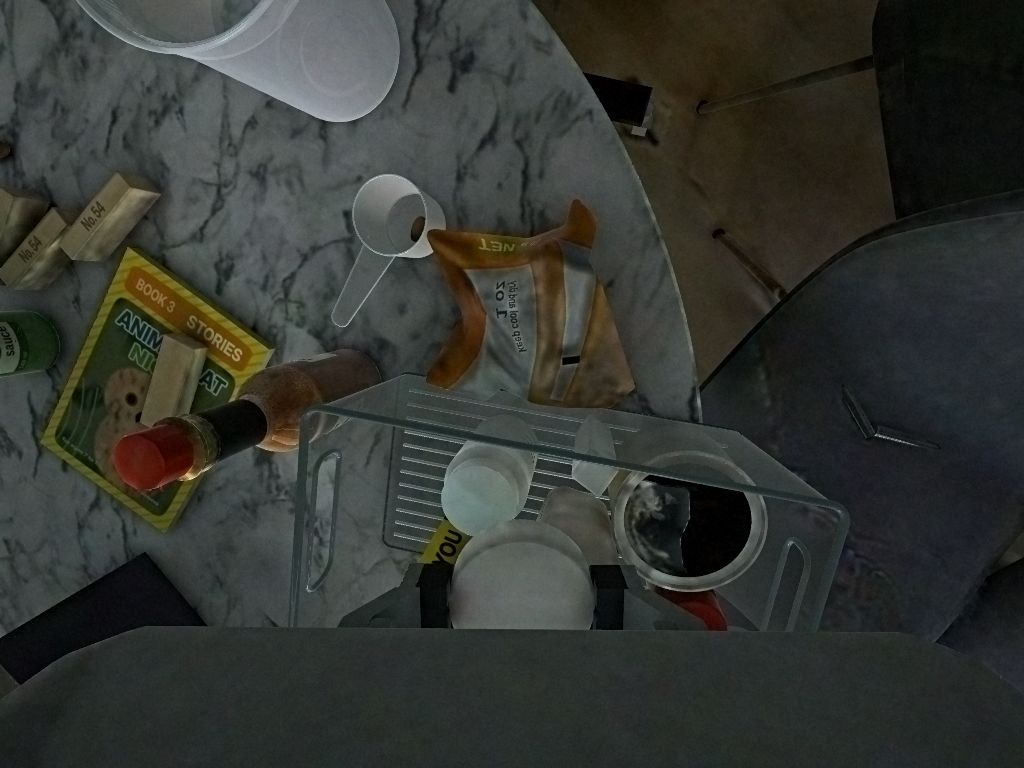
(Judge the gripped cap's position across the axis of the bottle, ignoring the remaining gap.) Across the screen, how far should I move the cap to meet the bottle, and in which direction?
28.1 mm to the left
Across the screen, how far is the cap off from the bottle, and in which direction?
28.1 mm to the right
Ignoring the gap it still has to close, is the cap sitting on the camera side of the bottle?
Yes
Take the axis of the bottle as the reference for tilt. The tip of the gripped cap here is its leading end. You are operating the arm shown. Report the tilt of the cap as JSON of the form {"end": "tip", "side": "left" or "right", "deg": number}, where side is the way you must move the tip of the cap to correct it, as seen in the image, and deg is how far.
{"end": "tip", "side": "right", "deg": 7}
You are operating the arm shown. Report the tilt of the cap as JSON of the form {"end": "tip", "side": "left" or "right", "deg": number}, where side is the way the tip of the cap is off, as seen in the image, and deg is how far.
{"end": "tip", "side": "left", "deg": 7}
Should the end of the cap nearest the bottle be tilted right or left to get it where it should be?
right
